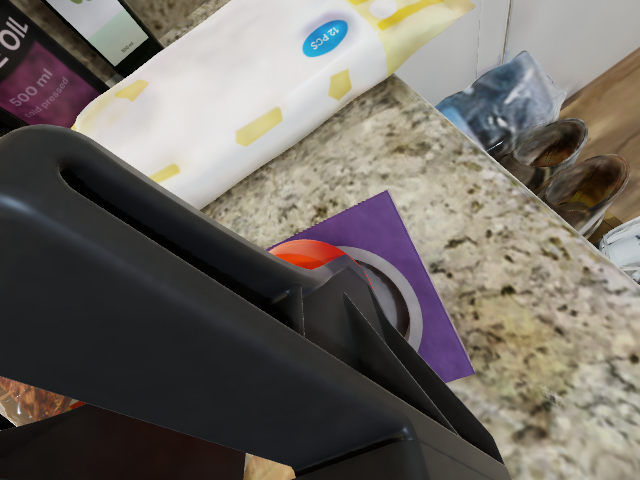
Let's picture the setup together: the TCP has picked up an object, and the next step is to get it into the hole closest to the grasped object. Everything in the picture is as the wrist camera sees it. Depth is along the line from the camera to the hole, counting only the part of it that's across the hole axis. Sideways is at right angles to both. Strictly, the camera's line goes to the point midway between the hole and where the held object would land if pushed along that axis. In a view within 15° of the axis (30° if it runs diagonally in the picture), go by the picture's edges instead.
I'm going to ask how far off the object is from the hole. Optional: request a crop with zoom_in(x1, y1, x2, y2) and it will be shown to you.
zoom_in(140, 110, 450, 420)
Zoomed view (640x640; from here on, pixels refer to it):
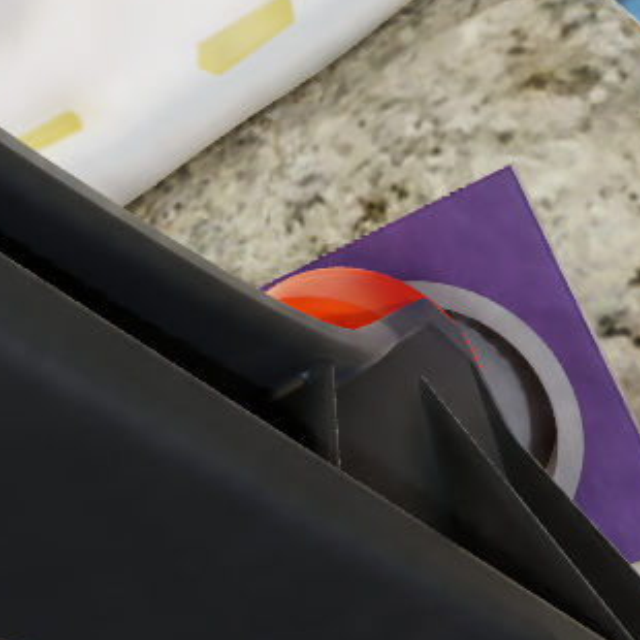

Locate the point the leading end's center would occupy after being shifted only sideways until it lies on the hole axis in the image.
(414, 447)

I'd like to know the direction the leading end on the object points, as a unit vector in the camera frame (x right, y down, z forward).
[0.26, -0.23, 0.94]

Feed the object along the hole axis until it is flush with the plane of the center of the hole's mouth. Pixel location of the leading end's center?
(356, 392)

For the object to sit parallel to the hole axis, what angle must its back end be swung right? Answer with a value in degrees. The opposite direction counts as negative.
1

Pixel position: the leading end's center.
(351, 400)

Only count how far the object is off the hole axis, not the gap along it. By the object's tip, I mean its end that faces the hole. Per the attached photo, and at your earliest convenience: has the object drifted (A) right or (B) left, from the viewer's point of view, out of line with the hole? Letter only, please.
B

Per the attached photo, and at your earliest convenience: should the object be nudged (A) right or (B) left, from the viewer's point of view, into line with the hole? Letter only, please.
A

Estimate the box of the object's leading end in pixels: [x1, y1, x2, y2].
[226, 266, 489, 524]

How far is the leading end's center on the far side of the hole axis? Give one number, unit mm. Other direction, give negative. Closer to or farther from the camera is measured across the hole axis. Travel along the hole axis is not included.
-2.0

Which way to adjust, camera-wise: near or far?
Far.

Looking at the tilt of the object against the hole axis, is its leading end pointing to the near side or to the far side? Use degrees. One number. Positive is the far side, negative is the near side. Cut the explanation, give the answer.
-4

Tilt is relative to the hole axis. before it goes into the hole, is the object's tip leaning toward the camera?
yes

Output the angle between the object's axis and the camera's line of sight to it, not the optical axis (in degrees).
29

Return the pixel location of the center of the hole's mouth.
(417, 438)

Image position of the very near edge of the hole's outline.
(483, 323)
